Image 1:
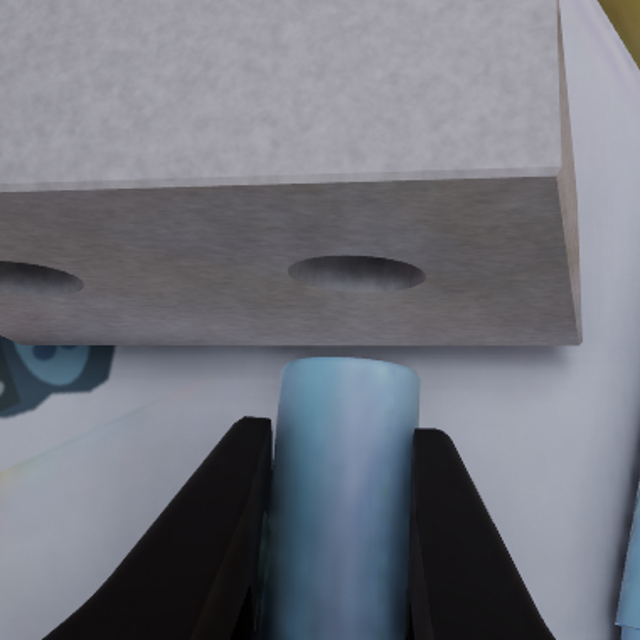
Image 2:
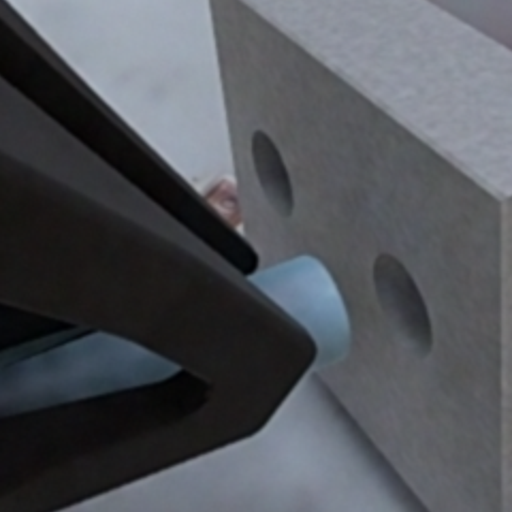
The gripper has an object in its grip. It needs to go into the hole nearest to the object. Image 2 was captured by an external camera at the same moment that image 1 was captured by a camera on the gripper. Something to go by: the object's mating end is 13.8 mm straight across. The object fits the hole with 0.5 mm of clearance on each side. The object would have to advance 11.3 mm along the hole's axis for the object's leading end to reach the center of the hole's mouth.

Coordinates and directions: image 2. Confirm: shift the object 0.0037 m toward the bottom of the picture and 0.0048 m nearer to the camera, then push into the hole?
No. That move goes the wrong way. Shift the object 0.0037 m toward the bottom of the picture and 0.0048 m further from the camera. Then guide it straight in.
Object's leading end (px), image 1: [350, 370]
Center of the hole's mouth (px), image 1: [356, 274]
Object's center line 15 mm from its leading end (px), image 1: [341, 531]
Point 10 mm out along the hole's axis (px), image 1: [352, 368]
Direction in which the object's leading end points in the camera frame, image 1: [0.06, -0.92, 0.39]
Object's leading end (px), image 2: [326, 305]
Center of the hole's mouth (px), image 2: [401, 305]
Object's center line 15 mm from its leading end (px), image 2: [216, 349]
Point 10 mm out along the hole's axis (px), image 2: [335, 333]
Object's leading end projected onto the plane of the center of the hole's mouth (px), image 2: [403, 274]
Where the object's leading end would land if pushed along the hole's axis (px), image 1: [355, 259]
